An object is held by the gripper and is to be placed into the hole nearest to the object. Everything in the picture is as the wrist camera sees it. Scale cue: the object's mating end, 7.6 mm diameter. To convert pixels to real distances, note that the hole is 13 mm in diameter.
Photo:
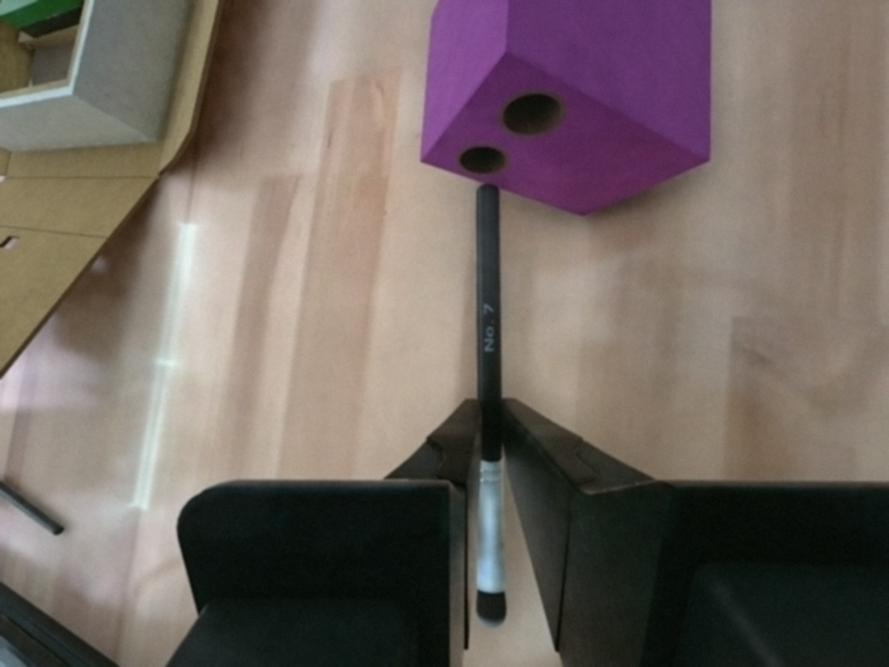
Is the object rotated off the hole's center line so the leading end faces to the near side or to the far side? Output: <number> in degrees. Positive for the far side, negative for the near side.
-9
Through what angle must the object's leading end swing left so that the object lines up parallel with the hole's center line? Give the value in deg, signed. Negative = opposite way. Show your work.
Leading end at (487,184)
50 mm back along its center line: (488,355)
If it were straight, that would be at (476,356)
The difference has a component of 13.0 px right
At about 3.49 px/mm, that's 13.0 / 3.49 = 3.7 mm
Its back end leans asin(3.7 / 50) = 4° that way, so its leading end points left
=> -4
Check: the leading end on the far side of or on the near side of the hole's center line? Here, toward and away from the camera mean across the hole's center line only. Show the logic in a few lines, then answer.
Leading end at (487,184), hole at (482,160)
Gap along the axis ≈ 5.3 mm
Pushed straight in, it lands at (488,166)
Its miss has a component of 5.7 px to the far side
Scale that way ≈ 2.0 px/mm
Offset = 5.7 / 2.0 = 2.8 mm
=> far side
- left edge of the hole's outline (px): (459,160)
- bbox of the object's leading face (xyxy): [475, 179, 499, 188]
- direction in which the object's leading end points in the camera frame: [-0.02, -1.00, -0.07]
